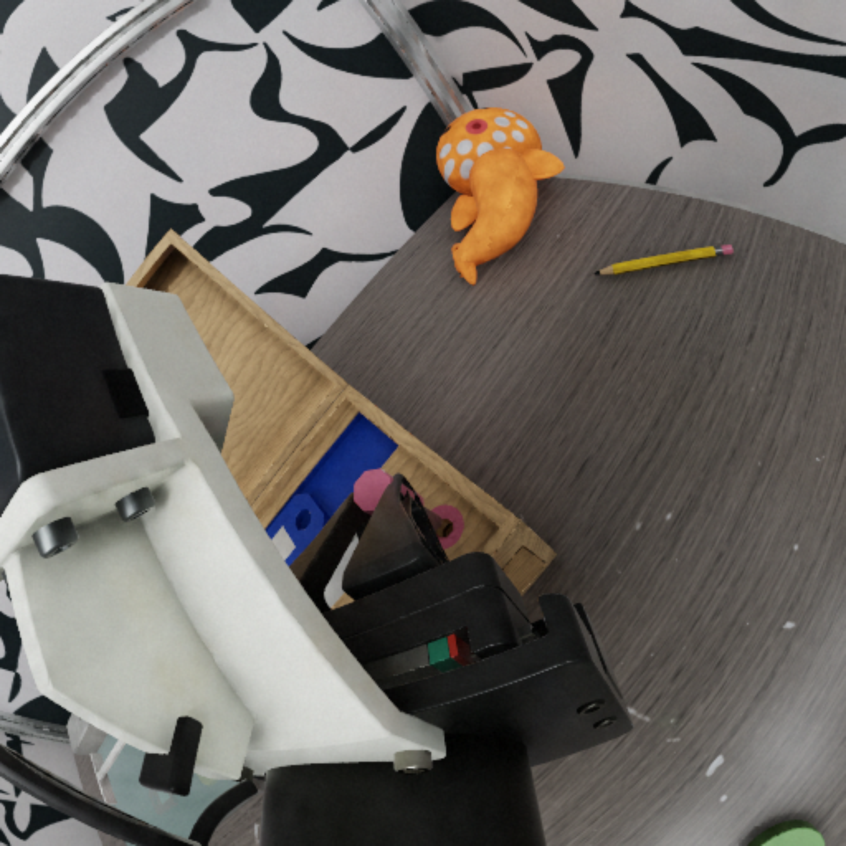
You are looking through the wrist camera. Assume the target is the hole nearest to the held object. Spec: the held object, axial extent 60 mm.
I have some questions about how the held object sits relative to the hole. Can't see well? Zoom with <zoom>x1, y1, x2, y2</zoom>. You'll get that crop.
<zoom>340, 440, 510, 610</zoom>
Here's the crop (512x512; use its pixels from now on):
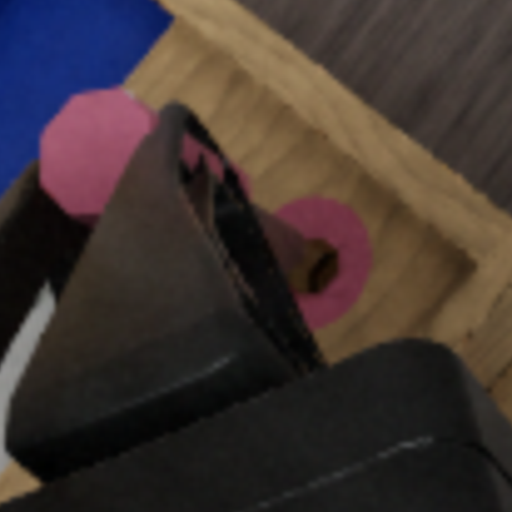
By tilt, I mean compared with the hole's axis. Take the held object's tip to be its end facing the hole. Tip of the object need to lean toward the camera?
Yes
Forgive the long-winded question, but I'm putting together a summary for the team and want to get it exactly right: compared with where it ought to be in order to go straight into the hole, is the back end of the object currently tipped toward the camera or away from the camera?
Toward
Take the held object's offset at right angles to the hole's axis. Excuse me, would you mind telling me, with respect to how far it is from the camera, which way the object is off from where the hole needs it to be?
Too far from the camera
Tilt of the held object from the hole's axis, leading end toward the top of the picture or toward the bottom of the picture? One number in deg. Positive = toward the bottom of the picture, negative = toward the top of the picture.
-1
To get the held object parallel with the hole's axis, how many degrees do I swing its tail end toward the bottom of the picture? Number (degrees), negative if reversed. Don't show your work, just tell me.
-1
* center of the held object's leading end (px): (290, 252)
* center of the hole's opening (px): (306, 263)
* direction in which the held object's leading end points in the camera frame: [0.40, 0.40, 0.82]
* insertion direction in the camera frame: [0.48, 0.46, 0.75]
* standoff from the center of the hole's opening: 1 mm
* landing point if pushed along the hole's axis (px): (293, 254)
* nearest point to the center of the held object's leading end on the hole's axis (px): (303, 261)
